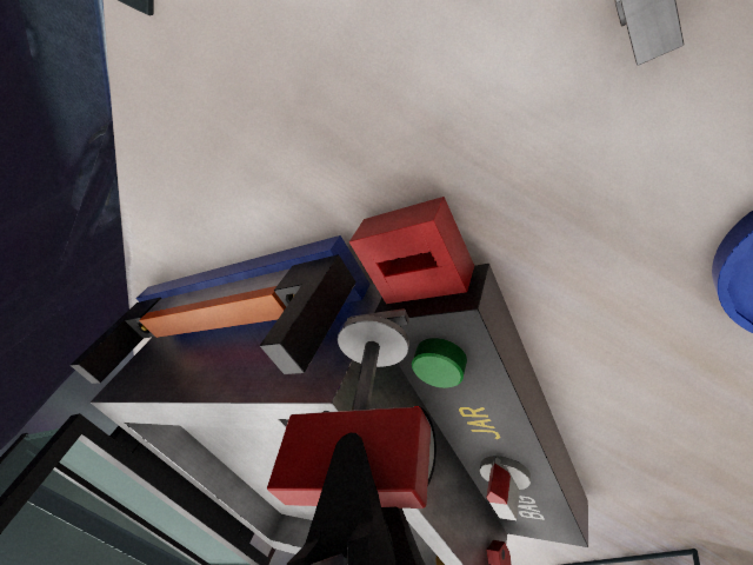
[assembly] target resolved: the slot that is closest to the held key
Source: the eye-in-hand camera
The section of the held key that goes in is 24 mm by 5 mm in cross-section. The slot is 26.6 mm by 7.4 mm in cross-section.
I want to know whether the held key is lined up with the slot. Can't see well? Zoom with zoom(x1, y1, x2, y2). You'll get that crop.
zoom(290, 240, 580, 530)
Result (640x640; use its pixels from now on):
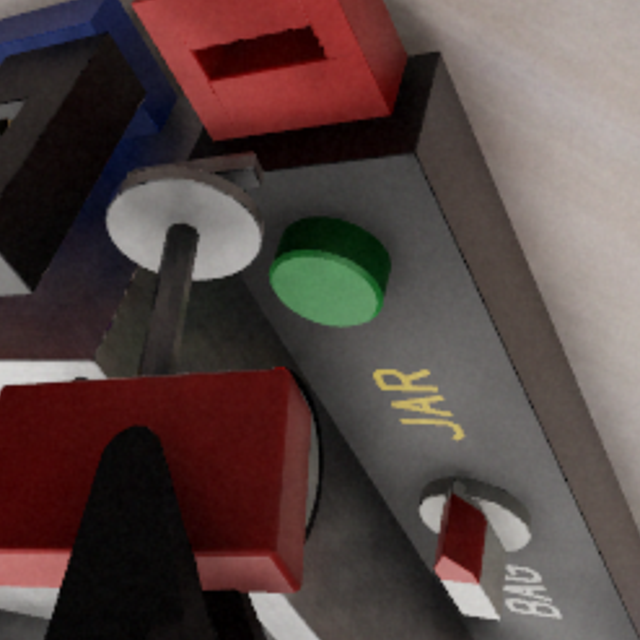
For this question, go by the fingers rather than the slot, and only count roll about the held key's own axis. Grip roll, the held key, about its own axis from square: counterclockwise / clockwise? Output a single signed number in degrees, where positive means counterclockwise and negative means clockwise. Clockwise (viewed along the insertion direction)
-8.6
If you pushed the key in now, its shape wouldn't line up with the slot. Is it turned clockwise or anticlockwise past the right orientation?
It's turned clockwise past it.
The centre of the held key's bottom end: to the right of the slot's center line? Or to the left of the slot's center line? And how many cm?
0.16 cm left
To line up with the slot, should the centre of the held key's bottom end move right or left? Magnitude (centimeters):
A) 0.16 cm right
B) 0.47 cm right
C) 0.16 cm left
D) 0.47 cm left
A
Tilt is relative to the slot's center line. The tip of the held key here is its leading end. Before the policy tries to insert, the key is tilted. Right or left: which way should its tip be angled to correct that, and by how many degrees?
Right, 10.8 degrees
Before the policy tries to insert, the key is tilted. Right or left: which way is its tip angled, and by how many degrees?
Left, 10.8 degrees
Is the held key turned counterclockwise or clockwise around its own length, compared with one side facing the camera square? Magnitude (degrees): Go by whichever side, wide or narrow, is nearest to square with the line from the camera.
27.4 degrees counterclockwise
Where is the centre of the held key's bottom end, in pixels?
(196, 165)
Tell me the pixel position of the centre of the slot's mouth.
(257, 54)
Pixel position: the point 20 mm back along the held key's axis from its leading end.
(178, 257)
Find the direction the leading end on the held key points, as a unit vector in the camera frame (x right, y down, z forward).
[0.15, -0.68, 0.72]
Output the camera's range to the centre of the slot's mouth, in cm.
18.7 cm
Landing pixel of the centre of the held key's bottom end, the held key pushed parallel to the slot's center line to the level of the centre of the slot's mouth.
(249, 51)
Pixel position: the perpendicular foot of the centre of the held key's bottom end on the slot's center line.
(204, 169)
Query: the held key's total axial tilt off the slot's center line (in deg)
11.1
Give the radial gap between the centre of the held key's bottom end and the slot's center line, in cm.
0.16
